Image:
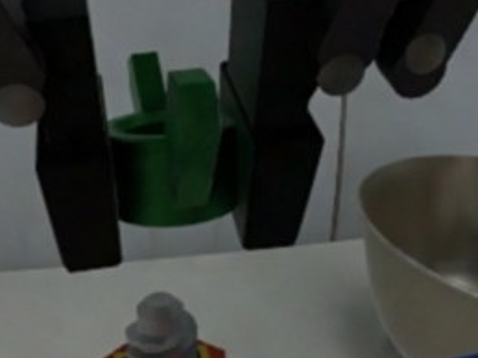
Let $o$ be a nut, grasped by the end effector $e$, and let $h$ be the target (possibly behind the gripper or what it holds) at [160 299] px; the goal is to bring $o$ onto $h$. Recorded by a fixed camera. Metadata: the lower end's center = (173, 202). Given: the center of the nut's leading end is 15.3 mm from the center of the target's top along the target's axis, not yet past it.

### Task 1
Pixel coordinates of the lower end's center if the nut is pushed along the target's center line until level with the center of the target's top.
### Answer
(174, 300)
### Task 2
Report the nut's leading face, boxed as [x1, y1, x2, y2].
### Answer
[106, 181, 241, 230]
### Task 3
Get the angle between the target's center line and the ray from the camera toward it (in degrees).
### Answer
57°
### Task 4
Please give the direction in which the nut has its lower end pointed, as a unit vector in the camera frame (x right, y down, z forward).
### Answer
[0.11, 0.92, 0.37]
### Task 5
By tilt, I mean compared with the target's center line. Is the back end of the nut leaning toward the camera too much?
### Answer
No
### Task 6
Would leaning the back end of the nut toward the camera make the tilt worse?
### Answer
No
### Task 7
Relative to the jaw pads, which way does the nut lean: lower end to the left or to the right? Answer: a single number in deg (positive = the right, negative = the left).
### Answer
0
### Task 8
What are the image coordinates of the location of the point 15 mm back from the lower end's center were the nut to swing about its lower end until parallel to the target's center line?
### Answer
(170, 91)
